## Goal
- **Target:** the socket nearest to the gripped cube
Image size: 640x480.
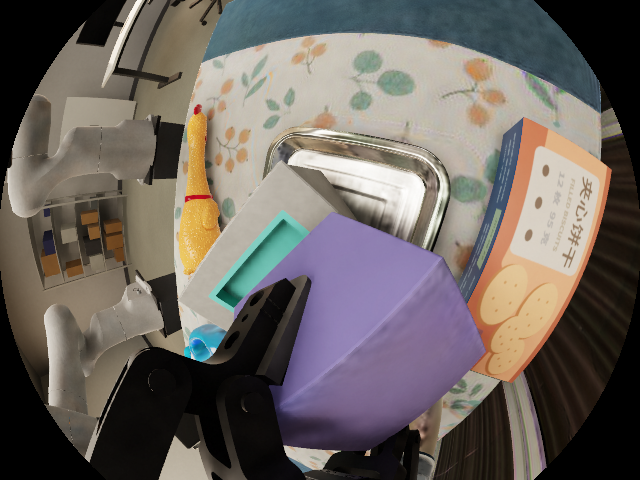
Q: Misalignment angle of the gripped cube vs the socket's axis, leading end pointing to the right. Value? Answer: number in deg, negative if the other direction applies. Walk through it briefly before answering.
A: Leading end at [327, 299]
50 mm back along its center line: [370, 361]
If it were straight, that would be at [362, 367]
The difference has a component of 9.5 px to the right
At about 2.7 px/mm, that's 9.5 / 2.7 = 3.5 mm
Its tail end leans asin(3.5 / 50) = 4° that way, so its leading end points to the left
Answer: -4
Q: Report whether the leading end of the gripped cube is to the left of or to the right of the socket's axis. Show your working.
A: Leading end at [327, 299], socket at [288, 289]
Gap along the axis ≈ 31.2 mm
Pushed straight in, it lands at [314, 274]
Its miss has a component of 29.7 px to the right
Scale that way ≈ 1.49 px/mm
Offset = 29.7 / 1.49 = 19.9 mm
Answer: Right
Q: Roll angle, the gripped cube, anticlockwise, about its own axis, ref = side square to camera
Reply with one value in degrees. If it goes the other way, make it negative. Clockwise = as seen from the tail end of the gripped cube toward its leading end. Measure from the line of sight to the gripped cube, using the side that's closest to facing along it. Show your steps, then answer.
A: Across its leading end, its midline runs from [285, 340] to [370, 253]
Square to the camera, that would run from [275, 332] to [377, 264]
So it's rolled about 15° anticlockwise
Answer: +15
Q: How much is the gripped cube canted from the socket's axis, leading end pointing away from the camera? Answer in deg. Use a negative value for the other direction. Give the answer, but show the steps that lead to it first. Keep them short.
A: Leading end at [327, 299]
50 mm back along its center line: [370, 361]
If it were straight, that would be at [362, 367]
The difference has a component of 1.9 px nearer to the camera
At about 1.47 px/mm, that's 1.9 / 1.47 = 1.3 mm
Its tail end leans asin(1.3 / 50) = 1° that way, so its leading end points further from the camera
Answer: +1
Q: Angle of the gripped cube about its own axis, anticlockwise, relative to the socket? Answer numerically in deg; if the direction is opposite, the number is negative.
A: -4
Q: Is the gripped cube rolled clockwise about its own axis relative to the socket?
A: Yes
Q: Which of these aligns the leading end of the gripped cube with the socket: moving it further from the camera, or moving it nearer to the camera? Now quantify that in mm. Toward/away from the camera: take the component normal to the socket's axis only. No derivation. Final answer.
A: Further, 4.5 mm
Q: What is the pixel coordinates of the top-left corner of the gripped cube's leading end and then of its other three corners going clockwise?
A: [328, 206], [401, 287], [326, 361], [233, 307]
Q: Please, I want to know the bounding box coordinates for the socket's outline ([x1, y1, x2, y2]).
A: [215, 215, 358, 342]
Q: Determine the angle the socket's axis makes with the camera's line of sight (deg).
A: 31 deg
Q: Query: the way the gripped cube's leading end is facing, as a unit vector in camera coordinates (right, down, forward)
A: [-0.30, -0.25, 0.92]
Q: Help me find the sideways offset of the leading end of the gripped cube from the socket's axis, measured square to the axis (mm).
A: 20.4 mm
